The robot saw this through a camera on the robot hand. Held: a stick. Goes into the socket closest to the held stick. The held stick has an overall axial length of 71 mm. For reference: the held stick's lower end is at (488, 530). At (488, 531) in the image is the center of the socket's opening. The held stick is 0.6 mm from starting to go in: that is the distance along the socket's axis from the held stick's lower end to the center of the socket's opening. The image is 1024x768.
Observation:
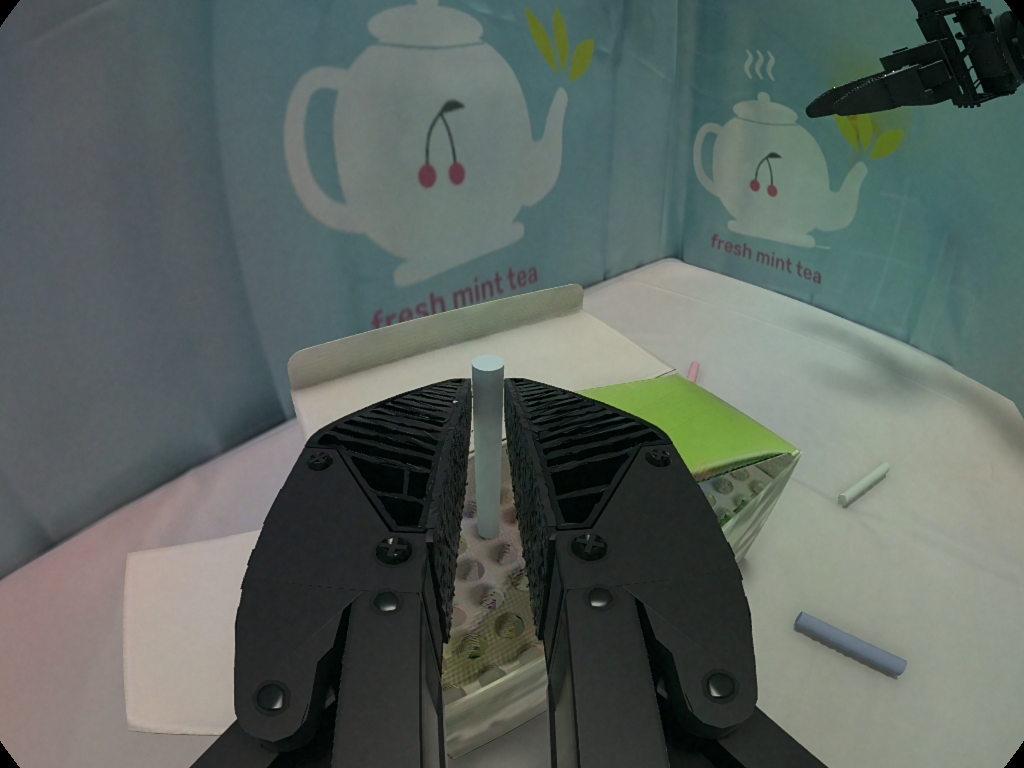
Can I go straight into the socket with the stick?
Yes. It's lined up and straight, so push it straight in.
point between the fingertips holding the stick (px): (487, 393)
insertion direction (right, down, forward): [0.00, 0.84, 0.54]
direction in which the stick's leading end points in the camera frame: [-0.03, 0.84, 0.54]
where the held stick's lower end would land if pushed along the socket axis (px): (488, 531)
